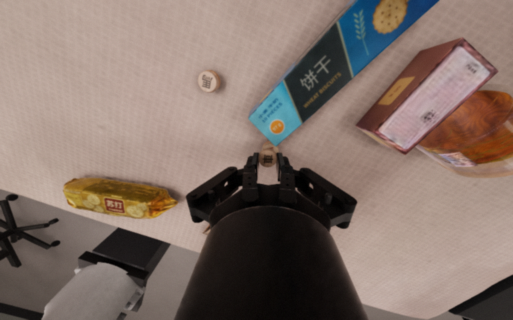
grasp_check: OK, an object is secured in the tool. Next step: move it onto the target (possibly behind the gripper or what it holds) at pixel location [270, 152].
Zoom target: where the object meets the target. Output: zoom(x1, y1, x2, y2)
zoom(210, 100, 310, 200)
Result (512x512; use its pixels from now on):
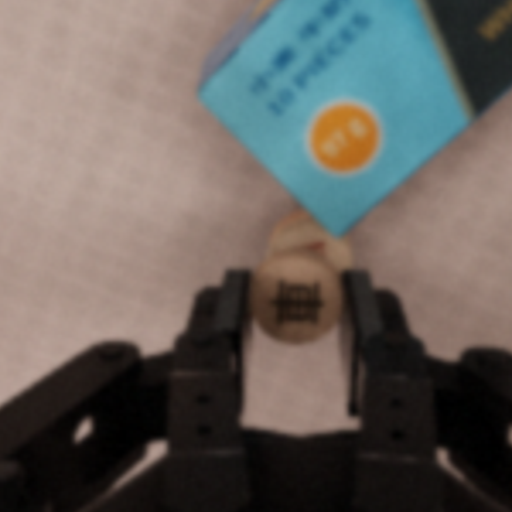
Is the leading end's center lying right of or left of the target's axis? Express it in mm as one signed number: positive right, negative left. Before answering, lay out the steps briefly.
Leading end at [295, 288], target at [309, 267]
Gap along the axis ≈ 16.6 mm
Pushed straight on, it lands at [296, 266]
Its miss has a component of 13.1 px left
Scale that way ≈ 3.47 px/mm
Offset = 13.1 / 3.47 = 3.8 mm
Answer: -3.8
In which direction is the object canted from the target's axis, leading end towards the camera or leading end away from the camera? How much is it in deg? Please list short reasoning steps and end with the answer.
If it were straight, the object would be seen about 22° from end-on
It's seen about 21° from end-on
Its tail end leans 22 - 21 = 1° towards the camera, so its leading end points away from the camera
Answer: 1° away
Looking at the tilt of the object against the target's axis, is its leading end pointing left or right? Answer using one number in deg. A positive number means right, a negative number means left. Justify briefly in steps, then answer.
Leading end at [295, 288]
10 mm back along its center line: [296, 302]
If it were straight, that would be at [295, 303]
The difference has a component of 0.9 px right
At about 3.89 px/mm, that's 0.9 / 3.89 = 0.2 mm
Its tail end leans asin(0.2 / 10) = 1° that way, so its leading end points left
Answer: -1
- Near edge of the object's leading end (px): [296, 245]
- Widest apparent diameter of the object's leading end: 91 px
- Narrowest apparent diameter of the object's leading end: 85 px
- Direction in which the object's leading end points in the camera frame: [0.06, -0.37, 0.93]
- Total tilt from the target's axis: 2°
